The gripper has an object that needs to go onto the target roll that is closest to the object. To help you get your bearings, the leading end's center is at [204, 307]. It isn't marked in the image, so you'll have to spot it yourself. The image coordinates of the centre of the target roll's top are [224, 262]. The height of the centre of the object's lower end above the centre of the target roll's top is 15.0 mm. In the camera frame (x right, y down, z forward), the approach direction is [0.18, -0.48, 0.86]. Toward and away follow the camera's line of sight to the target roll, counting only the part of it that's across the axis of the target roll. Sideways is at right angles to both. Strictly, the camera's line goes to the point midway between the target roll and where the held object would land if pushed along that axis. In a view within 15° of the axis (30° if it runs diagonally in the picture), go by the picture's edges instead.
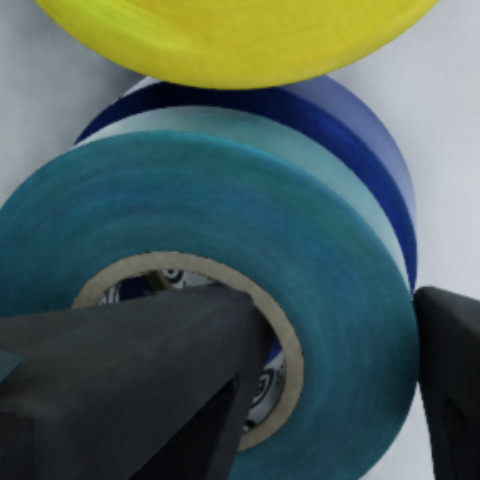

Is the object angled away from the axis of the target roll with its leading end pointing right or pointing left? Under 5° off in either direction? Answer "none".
none

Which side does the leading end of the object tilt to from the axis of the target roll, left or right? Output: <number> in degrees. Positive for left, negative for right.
1.2

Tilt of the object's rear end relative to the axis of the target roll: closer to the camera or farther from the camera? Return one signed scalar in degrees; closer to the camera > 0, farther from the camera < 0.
9.6

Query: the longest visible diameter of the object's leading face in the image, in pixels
395

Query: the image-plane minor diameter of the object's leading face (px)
342

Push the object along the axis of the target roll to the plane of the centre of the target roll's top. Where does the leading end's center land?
[225, 262]
